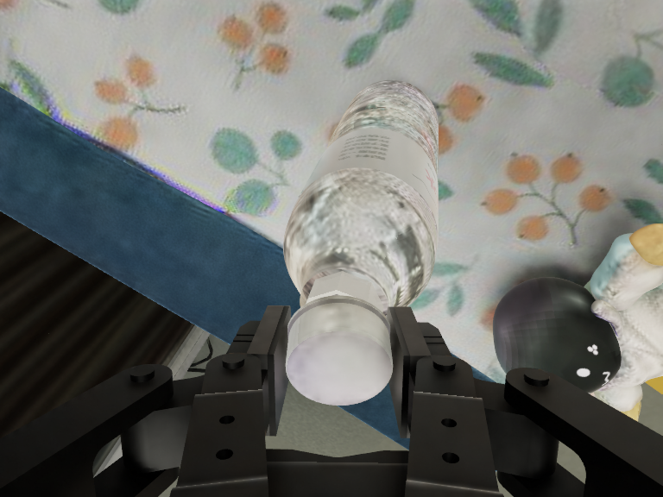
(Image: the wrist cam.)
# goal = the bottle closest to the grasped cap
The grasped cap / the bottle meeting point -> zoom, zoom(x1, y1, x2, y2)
zoom(270, 250, 440, 420)
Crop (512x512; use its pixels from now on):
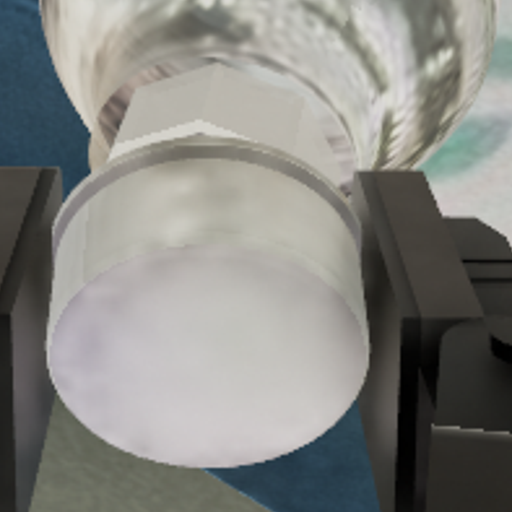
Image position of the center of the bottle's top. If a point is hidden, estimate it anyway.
[207, 222]
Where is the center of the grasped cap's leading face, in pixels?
[207, 259]
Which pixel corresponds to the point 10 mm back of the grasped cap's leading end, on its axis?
[206, 332]
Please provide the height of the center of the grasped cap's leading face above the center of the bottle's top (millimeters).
7.7
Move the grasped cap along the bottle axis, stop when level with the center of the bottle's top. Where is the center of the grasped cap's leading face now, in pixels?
[219, 210]
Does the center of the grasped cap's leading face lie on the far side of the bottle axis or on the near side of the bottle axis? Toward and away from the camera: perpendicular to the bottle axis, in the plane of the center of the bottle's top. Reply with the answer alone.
Near side
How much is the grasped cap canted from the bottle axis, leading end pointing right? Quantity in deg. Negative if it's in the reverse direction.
-9.8
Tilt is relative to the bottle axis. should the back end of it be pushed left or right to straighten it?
left
